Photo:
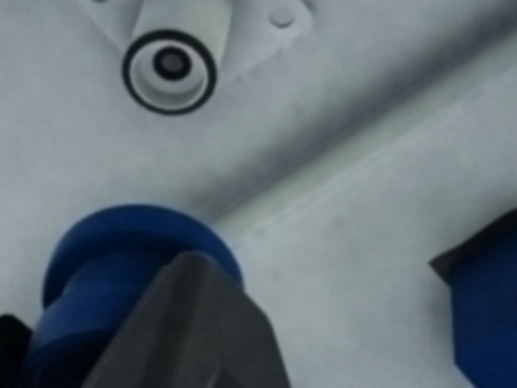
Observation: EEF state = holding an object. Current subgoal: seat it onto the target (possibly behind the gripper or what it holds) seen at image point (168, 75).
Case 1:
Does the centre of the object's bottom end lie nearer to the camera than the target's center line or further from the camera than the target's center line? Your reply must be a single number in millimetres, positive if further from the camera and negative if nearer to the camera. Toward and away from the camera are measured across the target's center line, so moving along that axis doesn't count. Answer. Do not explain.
1.5
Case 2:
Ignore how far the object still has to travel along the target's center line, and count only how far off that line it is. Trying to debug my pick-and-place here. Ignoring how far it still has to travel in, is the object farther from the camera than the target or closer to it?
Farther
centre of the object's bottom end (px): (146, 285)
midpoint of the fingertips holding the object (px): (111, 315)
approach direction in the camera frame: [0.12, -0.48, 0.87]
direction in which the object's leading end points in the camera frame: [0.13, -0.49, 0.86]
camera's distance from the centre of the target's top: 15.3 cm
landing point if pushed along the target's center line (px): (195, 98)
